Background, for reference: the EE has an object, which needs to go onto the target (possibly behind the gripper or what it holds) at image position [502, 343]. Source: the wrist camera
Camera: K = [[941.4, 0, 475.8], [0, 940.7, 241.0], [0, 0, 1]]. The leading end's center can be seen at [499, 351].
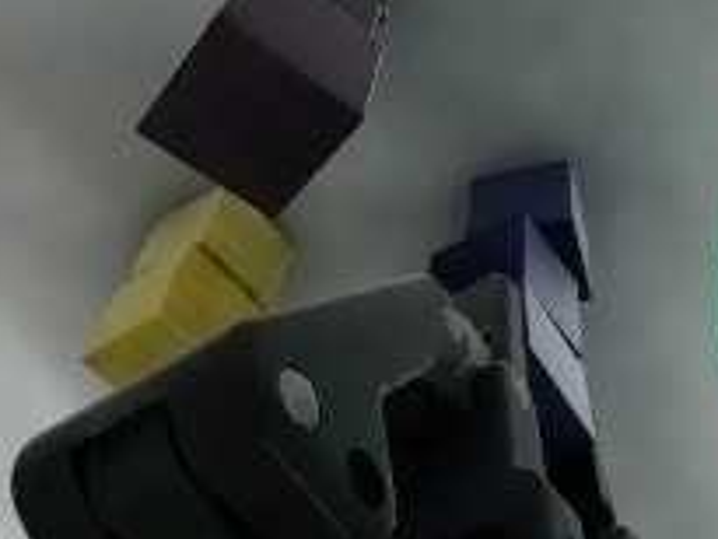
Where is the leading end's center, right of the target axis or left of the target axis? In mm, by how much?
0.4 mm left
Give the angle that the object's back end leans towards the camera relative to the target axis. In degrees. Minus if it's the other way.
11
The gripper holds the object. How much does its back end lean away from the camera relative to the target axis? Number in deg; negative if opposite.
-11
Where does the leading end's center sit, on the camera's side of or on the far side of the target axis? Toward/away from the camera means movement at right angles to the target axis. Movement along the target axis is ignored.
Camera's side
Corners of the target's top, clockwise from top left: [418, 327], [523, 280], [584, 360], [483, 401]
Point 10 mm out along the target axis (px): [501, 377]
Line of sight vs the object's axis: 33 degrees
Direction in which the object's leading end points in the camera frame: [0.00, -0.44, 0.90]
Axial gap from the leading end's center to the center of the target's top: 7.2 mm
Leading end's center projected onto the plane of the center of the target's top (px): [500, 327]
